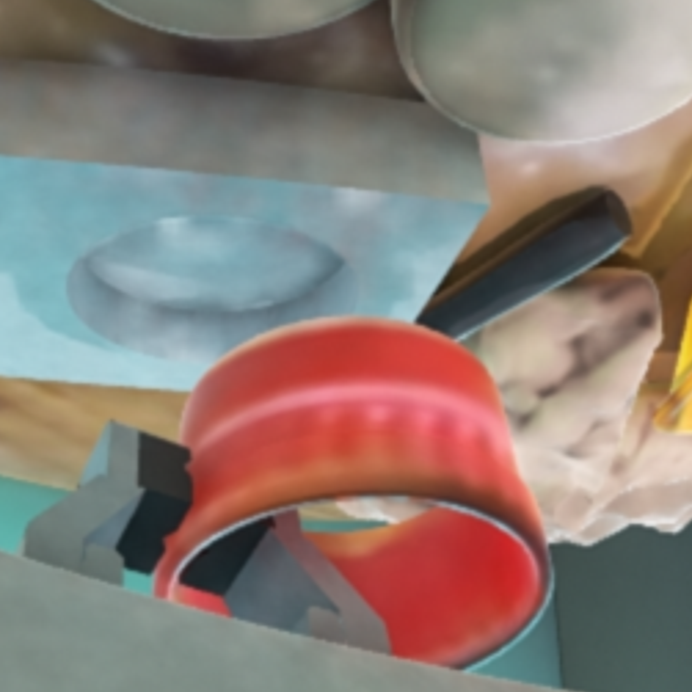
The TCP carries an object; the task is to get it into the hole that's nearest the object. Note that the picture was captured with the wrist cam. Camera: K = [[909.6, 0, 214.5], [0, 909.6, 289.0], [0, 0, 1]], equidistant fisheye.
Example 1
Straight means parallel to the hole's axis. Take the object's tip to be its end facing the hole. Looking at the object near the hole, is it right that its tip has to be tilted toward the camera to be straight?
Yes
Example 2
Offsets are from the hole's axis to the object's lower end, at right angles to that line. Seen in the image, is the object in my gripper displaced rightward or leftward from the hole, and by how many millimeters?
Rightward, 28.0 mm
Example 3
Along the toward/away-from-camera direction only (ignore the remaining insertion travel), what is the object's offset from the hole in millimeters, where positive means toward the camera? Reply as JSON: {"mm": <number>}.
{"mm": 15.6}
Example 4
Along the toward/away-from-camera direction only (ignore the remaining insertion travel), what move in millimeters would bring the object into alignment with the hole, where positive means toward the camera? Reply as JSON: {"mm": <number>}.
{"mm": -15.6}
